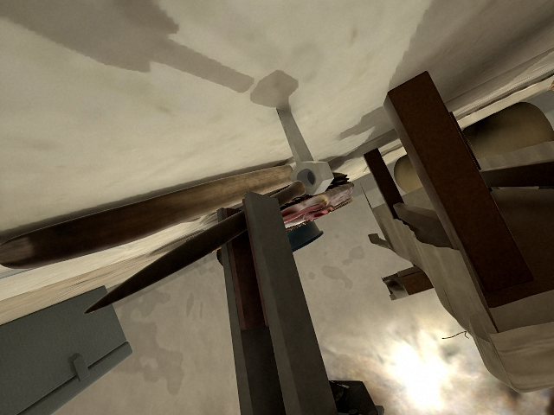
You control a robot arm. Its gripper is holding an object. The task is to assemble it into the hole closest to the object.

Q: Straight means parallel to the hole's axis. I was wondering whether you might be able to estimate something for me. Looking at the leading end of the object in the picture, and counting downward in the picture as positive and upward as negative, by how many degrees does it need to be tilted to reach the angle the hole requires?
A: +7°
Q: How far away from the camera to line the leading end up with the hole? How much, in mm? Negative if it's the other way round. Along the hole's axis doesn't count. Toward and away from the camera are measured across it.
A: -3.2
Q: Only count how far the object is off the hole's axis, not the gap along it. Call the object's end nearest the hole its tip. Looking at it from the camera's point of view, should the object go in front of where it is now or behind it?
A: front
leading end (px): [298, 188]
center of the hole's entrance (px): [305, 178]
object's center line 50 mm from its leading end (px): [260, 210]
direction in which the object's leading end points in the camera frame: [0.47, -0.30, 0.83]
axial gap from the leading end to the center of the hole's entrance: 7.5 mm
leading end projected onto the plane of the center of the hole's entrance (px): [303, 187]
